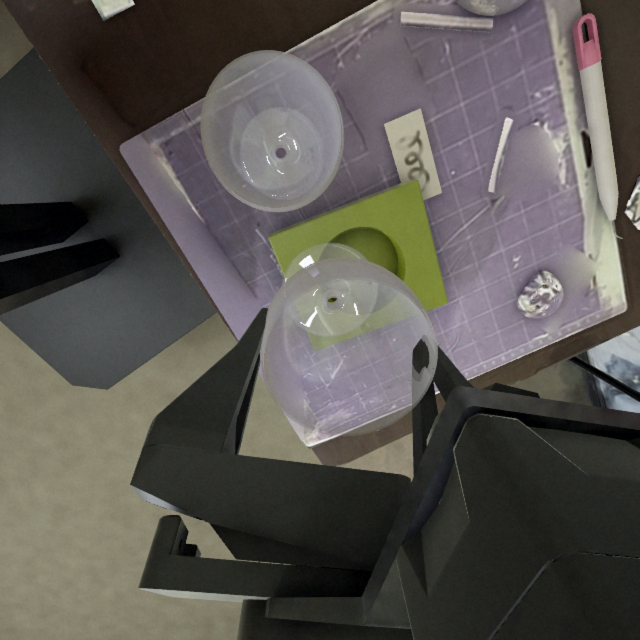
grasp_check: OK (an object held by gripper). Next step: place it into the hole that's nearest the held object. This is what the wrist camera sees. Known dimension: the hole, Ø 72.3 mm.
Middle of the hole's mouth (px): (361, 272)
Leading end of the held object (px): (329, 291)
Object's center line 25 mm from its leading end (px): (333, 302)
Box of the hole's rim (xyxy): [317, 227, 405, 314]
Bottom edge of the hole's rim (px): (359, 315)
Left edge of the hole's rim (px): (316, 273)

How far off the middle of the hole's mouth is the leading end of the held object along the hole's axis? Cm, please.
Hard to tell at this size: about 2.20 to 5.20 cm. A closer look would help.
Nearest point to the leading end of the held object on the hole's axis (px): (372, 286)
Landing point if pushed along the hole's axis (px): (325, 276)

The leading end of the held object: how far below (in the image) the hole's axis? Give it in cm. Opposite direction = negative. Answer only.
0.30

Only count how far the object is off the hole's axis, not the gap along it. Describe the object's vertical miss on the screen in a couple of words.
Too far down
